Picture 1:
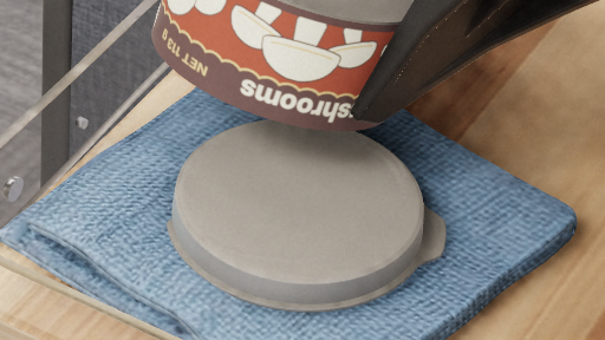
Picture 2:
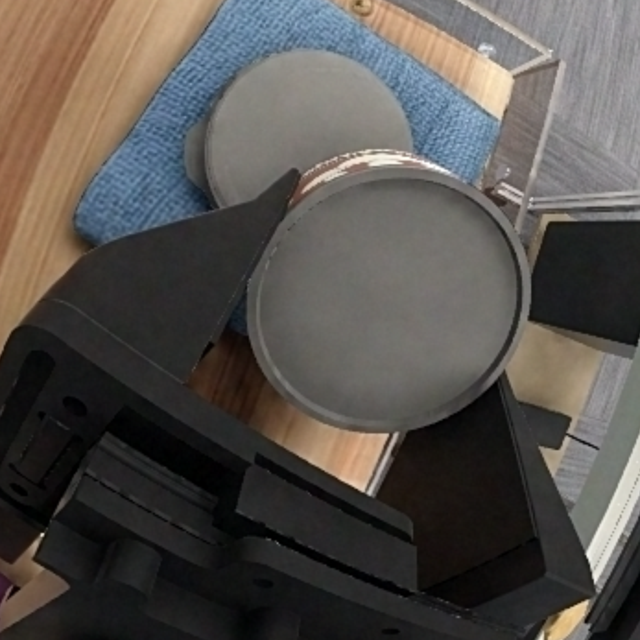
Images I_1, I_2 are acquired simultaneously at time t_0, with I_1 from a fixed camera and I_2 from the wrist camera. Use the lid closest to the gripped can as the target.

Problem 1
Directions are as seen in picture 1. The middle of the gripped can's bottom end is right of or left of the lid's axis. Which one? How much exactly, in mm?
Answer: left, 10 mm
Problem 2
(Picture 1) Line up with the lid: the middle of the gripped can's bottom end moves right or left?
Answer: right
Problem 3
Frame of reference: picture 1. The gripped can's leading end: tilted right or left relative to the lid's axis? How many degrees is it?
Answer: left, 12°
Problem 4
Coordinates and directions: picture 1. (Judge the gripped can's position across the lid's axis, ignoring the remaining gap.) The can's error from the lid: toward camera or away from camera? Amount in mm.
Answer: Away from camera, 34 mm.
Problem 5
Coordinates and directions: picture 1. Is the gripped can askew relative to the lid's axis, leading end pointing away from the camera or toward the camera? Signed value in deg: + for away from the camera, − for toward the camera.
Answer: -15
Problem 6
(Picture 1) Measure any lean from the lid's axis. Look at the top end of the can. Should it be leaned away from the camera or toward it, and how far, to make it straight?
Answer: Toward the camera, 15 degrees
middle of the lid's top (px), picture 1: [300, 195]
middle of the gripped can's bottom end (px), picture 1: [272, 67]
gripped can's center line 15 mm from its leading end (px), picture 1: [290, 15]
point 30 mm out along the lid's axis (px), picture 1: [310, 102]
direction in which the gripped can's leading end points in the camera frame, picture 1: [-0.31, 0.86, 0.41]
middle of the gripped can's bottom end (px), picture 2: [374, 268]
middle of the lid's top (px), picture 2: [316, 150]
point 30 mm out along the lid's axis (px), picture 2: [349, 132]
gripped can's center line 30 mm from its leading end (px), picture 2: [394, 313]
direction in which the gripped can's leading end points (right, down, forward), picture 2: [-0.06, -0.31, 0.95]
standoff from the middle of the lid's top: 13 mm
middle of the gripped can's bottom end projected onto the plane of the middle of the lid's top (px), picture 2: [358, 265]
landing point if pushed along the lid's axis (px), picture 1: [269, 106]
